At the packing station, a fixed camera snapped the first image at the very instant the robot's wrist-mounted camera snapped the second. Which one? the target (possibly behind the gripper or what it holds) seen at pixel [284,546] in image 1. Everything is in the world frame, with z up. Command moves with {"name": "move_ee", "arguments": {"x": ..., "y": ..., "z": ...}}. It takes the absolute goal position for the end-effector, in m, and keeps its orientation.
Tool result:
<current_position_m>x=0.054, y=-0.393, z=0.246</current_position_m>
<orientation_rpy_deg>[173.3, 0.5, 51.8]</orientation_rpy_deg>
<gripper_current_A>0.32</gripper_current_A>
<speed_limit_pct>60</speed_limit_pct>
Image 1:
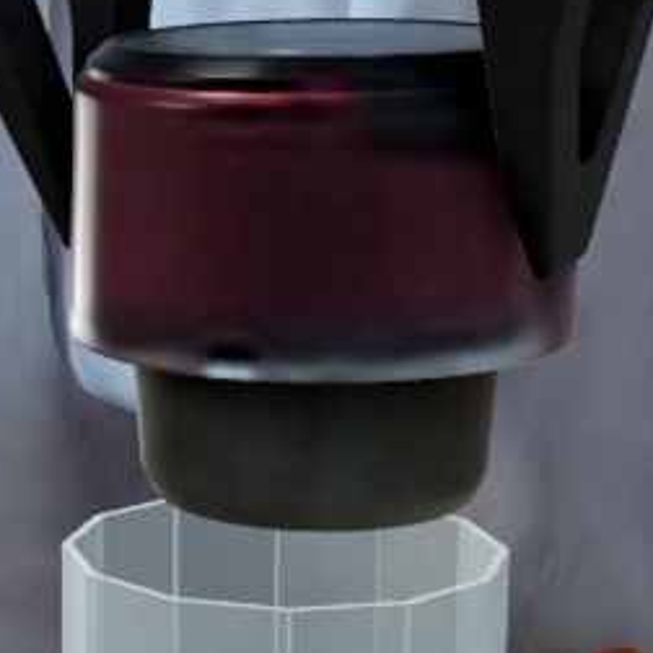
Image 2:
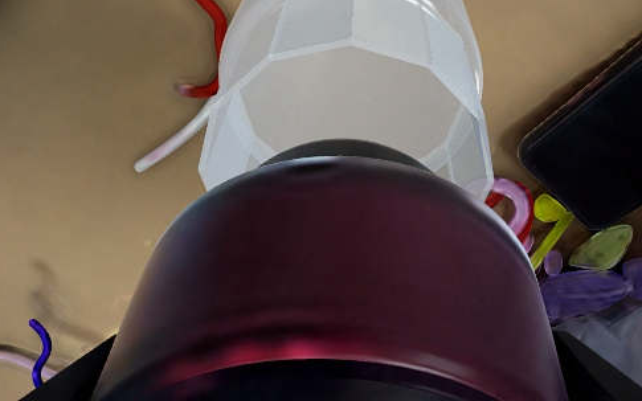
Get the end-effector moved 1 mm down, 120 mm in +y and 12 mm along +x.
{"name": "move_ee", "arguments": {"x": 0.066, "y": -0.273, "z": 0.245}}
